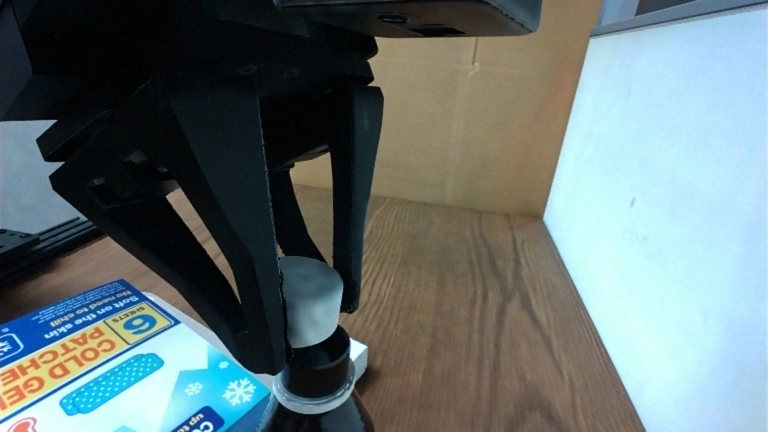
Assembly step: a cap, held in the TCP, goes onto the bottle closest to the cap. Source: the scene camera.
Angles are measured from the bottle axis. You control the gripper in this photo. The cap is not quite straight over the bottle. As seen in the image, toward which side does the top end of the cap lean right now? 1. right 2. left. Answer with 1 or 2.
1
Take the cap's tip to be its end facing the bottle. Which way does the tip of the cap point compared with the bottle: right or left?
Left
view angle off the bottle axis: 49 deg
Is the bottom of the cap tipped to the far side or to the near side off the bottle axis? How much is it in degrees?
near side, 1 deg
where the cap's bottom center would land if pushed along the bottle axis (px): (292, 344)
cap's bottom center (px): (292, 316)
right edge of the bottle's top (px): (350, 338)
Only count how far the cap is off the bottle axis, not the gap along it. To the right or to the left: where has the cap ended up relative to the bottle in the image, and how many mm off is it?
To the left, 7.7 mm
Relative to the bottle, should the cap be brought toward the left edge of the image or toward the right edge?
It should be brought toward the right edge.
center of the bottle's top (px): (315, 340)
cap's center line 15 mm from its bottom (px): (297, 277)
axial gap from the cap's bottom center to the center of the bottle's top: 11.9 mm
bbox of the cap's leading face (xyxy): [244, 291, 337, 348]
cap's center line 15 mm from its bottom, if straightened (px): (291, 278)
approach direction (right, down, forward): [-0.08, 0.92, 0.39]
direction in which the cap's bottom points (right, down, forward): [-0.19, 0.92, 0.35]
